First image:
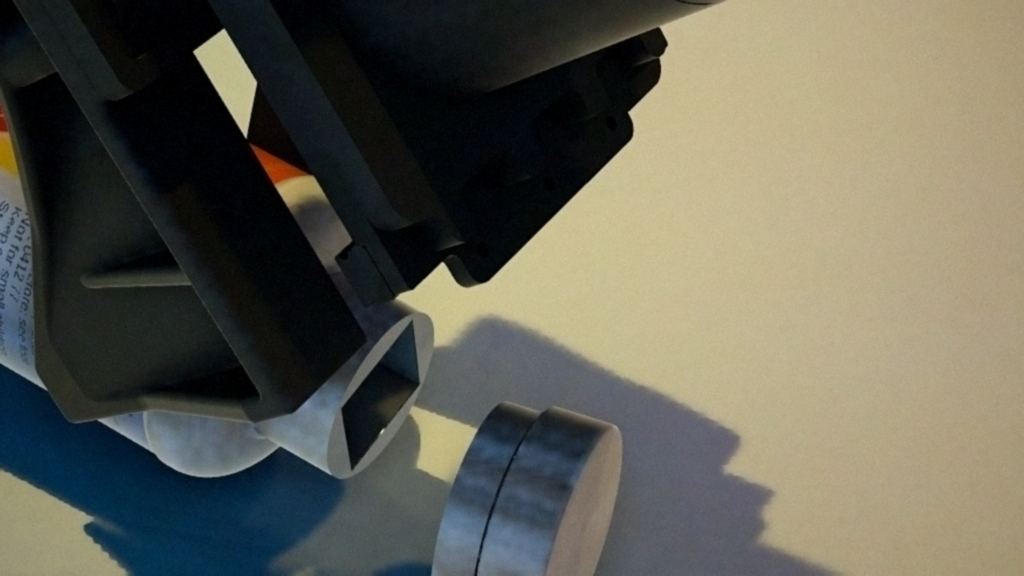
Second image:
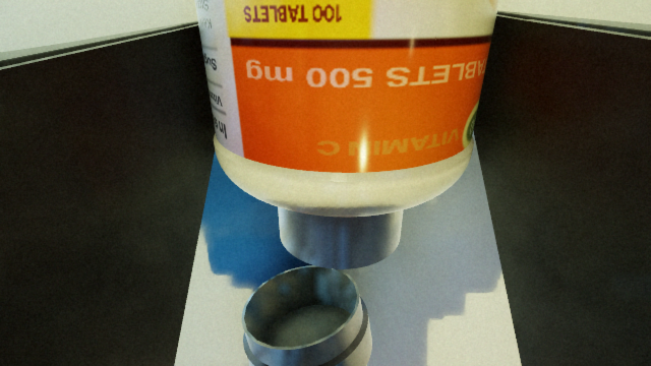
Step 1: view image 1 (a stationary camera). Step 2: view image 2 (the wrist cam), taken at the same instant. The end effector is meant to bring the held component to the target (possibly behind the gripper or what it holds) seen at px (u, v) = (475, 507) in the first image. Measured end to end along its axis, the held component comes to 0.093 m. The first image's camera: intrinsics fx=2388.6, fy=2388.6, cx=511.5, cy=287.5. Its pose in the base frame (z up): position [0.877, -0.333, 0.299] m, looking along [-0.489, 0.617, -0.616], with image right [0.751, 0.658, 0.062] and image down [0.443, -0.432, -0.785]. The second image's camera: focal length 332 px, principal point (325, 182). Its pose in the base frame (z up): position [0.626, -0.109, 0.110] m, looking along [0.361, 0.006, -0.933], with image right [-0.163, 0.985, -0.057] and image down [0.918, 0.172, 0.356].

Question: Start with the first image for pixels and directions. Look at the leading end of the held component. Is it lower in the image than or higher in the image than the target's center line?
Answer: Higher
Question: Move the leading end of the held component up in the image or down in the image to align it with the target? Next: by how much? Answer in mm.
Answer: 12.9 mm down
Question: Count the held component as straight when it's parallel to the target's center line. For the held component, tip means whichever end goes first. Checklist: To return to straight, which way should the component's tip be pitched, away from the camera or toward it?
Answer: The tip should be pitched 4° away from the camera.
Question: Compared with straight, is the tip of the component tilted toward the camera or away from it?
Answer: The tip is tilted 4° toward the camera.
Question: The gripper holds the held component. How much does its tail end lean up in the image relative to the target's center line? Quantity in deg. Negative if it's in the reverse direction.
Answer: +11
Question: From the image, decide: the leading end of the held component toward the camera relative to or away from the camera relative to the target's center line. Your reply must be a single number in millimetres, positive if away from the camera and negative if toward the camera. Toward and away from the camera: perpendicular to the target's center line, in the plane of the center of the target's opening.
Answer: +9.7
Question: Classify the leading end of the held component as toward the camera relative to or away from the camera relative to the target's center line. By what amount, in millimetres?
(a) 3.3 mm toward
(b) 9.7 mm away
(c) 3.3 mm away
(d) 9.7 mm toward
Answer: b
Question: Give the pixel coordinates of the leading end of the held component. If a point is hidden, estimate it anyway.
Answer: (381, 396)
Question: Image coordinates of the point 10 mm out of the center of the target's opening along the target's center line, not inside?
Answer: (419, 489)
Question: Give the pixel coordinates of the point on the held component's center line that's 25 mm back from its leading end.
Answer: (264, 331)
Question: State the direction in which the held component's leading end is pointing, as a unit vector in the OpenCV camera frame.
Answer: [0.84, 0.44, -0.33]
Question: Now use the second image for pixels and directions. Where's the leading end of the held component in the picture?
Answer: (339, 229)
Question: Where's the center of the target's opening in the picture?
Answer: (300, 300)
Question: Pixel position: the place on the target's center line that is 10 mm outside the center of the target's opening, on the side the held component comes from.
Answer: (294, 273)
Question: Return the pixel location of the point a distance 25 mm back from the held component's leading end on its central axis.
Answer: (341, 141)
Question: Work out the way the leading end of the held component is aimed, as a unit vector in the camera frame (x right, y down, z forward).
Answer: [0.00, 0.90, 0.44]
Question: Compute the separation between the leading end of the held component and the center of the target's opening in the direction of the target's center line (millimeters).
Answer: 24.2
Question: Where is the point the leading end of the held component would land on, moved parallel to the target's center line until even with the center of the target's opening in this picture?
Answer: (352, 301)
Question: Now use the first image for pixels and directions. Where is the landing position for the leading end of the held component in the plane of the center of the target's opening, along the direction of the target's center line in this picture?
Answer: (512, 437)
